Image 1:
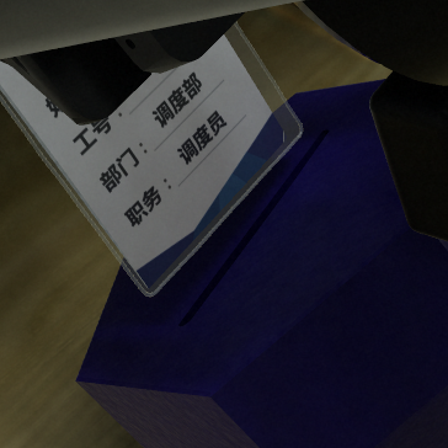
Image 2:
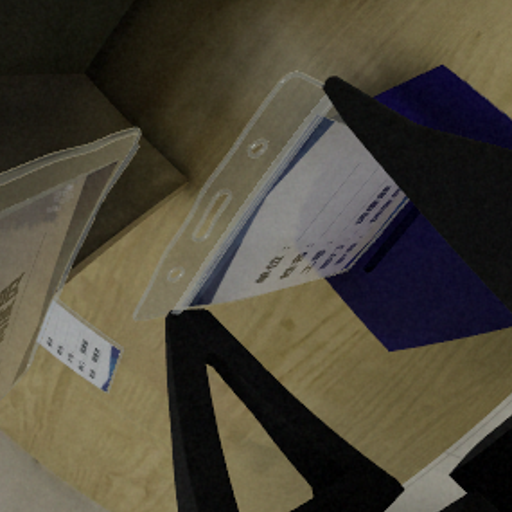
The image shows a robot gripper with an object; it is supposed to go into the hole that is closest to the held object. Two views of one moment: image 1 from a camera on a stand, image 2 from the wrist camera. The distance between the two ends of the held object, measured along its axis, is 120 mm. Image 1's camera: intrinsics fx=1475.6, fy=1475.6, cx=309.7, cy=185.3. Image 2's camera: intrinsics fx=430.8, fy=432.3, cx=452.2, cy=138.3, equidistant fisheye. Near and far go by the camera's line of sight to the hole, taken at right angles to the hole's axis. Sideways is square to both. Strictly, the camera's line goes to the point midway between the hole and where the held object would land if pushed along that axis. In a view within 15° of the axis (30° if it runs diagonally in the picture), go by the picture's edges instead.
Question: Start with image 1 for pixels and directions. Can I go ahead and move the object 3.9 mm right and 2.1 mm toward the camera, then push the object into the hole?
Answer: Not yet. Swing the object's back end 6.9° left, pivoting on its leading end. Then make that move, and guide it straight in.
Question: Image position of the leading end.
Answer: (231, 214)
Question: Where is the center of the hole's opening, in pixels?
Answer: (257, 224)
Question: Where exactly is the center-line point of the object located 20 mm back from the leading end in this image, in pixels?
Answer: (195, 161)
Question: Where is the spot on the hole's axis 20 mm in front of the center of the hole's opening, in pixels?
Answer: (215, 176)
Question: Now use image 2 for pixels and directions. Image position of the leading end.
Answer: (397, 213)
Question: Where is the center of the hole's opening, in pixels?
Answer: (413, 214)
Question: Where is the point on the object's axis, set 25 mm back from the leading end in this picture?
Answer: (374, 214)
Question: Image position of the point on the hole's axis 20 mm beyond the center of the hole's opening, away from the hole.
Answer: (392, 216)
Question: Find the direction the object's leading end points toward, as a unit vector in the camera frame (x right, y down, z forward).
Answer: [0.24, 0.15, 0.96]
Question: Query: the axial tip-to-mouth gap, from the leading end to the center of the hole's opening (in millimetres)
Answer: 7.1 mm
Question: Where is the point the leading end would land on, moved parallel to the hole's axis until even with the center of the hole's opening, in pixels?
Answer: (404, 212)
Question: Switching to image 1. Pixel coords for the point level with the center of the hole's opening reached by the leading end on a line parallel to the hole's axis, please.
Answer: (245, 230)
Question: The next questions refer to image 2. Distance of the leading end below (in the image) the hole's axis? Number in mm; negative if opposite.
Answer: -1.0
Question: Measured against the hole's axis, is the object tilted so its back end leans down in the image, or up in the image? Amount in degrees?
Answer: up, 0.9°
